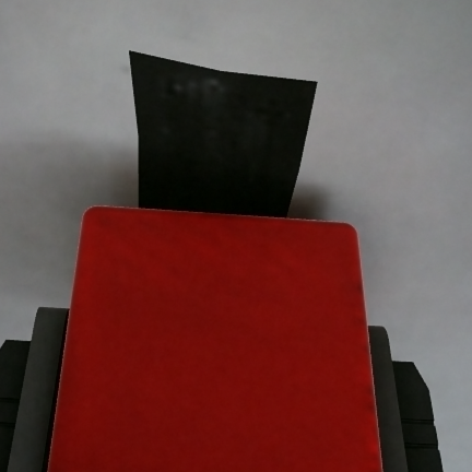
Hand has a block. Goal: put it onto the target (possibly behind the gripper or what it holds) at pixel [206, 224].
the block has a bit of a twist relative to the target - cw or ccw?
cw
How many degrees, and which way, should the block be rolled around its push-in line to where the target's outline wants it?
2° counterclockwise.
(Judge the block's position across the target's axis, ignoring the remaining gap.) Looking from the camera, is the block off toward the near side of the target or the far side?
Far side
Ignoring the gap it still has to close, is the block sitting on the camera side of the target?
No
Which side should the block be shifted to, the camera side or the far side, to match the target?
The camera side, 2.2 mm.
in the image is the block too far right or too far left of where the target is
too far right
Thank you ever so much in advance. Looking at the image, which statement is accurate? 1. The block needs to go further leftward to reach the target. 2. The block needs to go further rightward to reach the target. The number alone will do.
1
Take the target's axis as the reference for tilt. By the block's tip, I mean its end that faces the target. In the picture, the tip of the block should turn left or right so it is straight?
right
